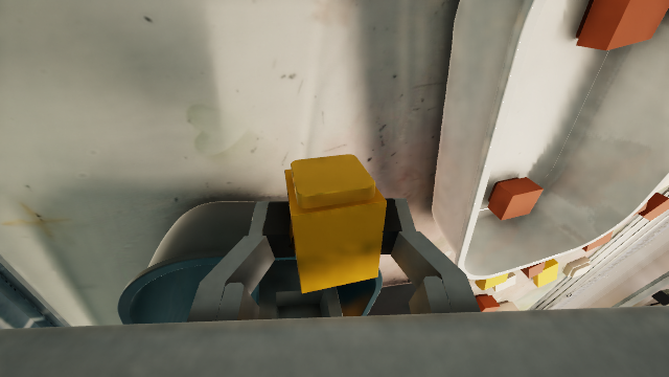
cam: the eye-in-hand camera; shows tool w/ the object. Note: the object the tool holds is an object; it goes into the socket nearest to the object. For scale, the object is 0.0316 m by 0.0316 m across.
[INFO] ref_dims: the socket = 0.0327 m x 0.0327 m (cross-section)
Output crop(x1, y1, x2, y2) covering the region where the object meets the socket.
crop(190, 77, 490, 377)
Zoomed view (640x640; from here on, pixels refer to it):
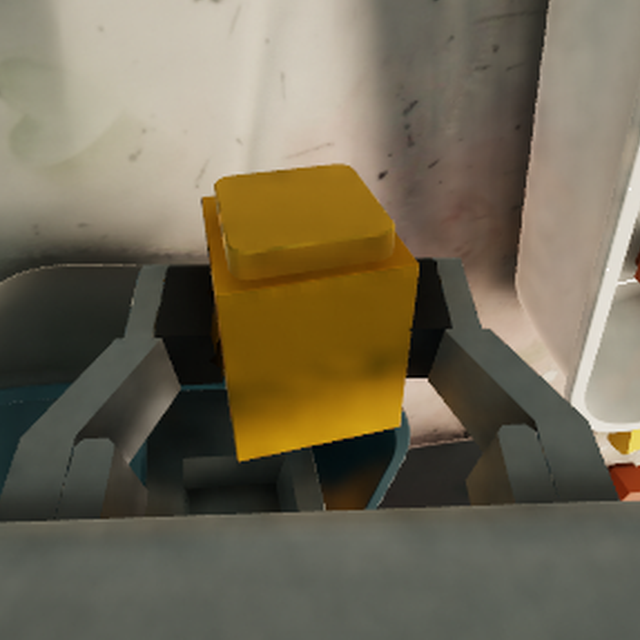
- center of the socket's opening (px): (242, 507)
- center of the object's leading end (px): (302, 381)
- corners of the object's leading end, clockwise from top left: (220, 343), (351, 321), (400, 426), (237, 462)
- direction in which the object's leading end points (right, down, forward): [0.01, 0.85, 0.53]
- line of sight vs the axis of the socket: 29°
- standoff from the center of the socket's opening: 64.3 mm
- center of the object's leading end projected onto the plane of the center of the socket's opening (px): (249, 531)
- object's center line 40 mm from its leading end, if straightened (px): (356, 229)
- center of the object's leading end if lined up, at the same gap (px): (290, 357)
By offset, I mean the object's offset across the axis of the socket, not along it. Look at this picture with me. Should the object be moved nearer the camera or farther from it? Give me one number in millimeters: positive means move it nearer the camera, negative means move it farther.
-5.4 mm
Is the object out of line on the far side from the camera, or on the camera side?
On the camera side, 5.4 mm.
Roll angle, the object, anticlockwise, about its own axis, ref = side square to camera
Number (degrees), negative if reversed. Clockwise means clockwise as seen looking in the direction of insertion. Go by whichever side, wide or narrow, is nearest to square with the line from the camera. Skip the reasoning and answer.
12
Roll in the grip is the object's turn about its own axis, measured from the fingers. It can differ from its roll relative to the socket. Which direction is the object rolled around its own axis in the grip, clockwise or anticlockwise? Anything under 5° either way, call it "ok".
anticlockwise
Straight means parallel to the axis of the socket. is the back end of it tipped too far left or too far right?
left
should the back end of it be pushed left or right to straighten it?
right
